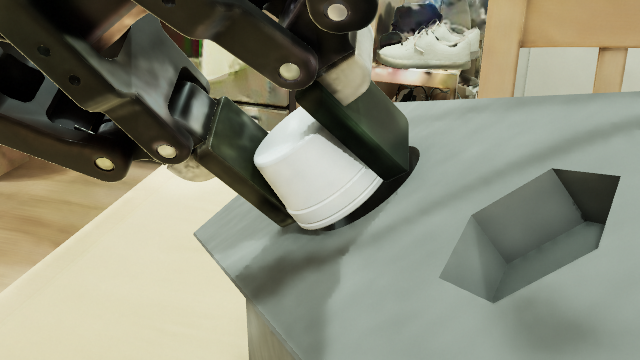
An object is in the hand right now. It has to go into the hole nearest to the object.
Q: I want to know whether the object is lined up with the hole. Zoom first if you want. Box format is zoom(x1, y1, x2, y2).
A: zoom(240, 90, 510, 360)
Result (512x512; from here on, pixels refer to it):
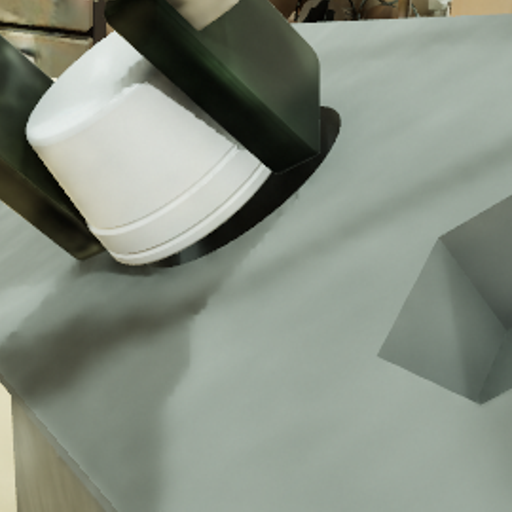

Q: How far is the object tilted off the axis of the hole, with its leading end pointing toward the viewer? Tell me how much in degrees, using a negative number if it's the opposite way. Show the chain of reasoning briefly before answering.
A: Leading end at (198, 186)
20 mm back along its center line: (116, 87)
If it were straight, that would be at (117, 83)
The difference has a component of 2.3 px toward the viewer
At about 1.43 px/mm, that's 2.3 / 1.43 = 1.6 mm
Its rear end leans asin(1.6 / 20) = 5° that way, so its leading end points away from the viewer
Answer: -5

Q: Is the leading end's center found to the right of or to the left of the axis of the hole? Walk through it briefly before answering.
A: Leading end at (198, 186), hole at (238, 184)
Gap along the axis ≈ 3.4 mm
Pushed straight in, it lands at (211, 203)
Its miss has a component of 32.5 px to the left
Scale that way ≈ 6.69 px/mm
Offset = 32.5 / 6.69 = 4.9 mm
Answer: Left

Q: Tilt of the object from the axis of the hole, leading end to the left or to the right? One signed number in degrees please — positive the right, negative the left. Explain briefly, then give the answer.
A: Leading end at (198, 186)
20 mm back along its center line: (116, 87)
If it were straight, that would be at (117, 83)
The difference has a component of 2.9 px to the left
At about 6.93 px/mm, that's 2.9 / 6.93 = 0.4 mm
Its rear end leans asin(0.4 / 20) = 1° that way, so its leading end points to the right
Answer: 1
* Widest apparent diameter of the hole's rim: 244 px
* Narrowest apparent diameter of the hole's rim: 79 px
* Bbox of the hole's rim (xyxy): [141, 106, 340, 268]
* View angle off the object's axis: 68°
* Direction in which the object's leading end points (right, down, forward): [0.60, 0.72, 0.35]
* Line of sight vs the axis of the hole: 71°
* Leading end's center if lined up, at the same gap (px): (225, 167)
